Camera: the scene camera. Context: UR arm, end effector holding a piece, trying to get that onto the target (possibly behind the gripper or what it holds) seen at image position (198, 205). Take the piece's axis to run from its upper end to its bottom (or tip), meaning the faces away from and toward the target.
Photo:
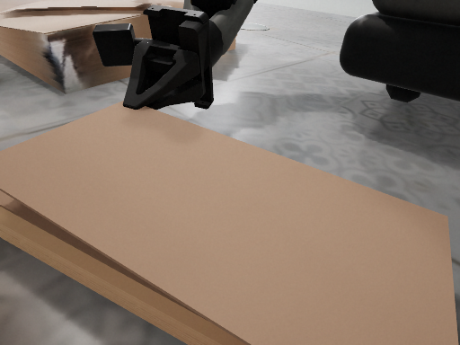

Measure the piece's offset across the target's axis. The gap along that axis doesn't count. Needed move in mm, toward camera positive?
-16.0 mm
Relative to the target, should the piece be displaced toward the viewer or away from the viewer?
Away from the viewer
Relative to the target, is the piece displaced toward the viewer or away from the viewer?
Toward the viewer
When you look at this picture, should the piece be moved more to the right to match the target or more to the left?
left
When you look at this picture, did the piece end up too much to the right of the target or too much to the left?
right
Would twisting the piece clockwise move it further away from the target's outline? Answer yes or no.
Yes
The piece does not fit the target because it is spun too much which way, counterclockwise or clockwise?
clockwise
